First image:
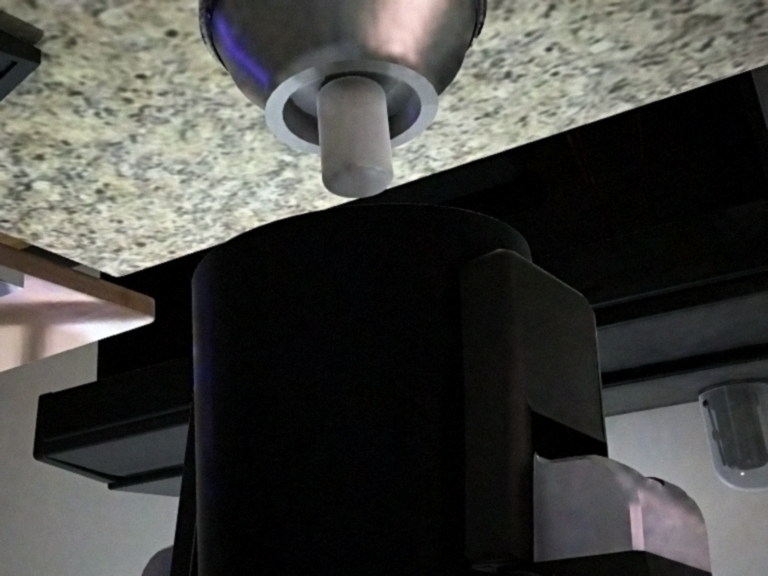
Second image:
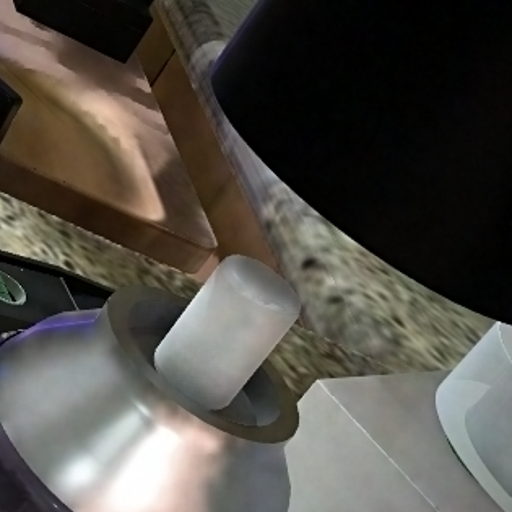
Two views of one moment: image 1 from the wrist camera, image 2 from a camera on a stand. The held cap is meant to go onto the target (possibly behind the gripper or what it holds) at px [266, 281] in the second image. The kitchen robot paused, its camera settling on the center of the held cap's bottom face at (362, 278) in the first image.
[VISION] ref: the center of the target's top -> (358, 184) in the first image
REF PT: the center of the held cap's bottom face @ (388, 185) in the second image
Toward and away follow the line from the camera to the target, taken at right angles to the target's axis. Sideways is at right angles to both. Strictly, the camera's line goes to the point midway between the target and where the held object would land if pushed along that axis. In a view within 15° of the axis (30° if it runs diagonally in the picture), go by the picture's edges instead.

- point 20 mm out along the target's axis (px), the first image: (368, 297)
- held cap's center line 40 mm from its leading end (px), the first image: (388, 549)
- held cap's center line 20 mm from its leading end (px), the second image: (496, 48)
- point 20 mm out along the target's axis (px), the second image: (362, 156)
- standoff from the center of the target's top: 18.6 mm
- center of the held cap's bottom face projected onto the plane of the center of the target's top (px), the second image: (297, 300)
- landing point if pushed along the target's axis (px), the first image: (353, 171)
